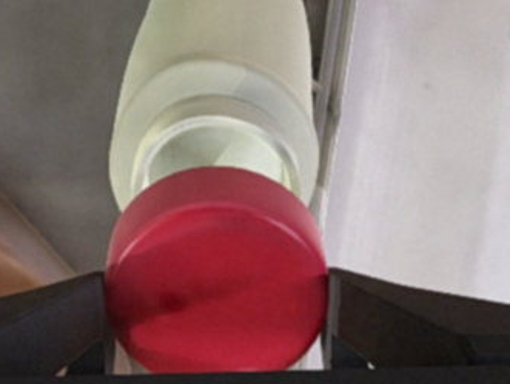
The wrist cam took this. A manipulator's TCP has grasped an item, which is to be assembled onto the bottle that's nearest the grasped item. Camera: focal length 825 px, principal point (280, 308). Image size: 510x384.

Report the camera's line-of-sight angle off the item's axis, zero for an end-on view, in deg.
32
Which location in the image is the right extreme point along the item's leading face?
(324, 260)
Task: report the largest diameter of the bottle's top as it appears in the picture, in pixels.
171
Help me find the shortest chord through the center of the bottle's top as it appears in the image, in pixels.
162
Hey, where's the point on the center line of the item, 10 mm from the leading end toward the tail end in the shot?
(218, 294)
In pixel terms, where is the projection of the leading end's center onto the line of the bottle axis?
(218, 229)
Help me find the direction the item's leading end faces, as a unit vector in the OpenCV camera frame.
[-0.07, -0.57, 0.82]
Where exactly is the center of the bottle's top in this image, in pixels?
(216, 200)
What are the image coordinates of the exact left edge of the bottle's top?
(130, 202)
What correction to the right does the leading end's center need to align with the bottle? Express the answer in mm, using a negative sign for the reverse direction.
0.3
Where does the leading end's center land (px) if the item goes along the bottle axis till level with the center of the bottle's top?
(216, 231)
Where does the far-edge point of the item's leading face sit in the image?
(221, 348)
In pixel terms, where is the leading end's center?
(217, 263)
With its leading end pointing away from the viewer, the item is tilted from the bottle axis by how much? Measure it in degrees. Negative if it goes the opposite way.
-9
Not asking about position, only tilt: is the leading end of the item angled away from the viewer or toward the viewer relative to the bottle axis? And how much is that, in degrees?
9° toward
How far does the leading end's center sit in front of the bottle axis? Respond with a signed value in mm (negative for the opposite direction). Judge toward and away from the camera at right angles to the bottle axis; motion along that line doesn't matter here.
-6.5
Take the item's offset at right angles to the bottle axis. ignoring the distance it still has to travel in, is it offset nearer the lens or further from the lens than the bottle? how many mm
further from the lens, 6.5 mm
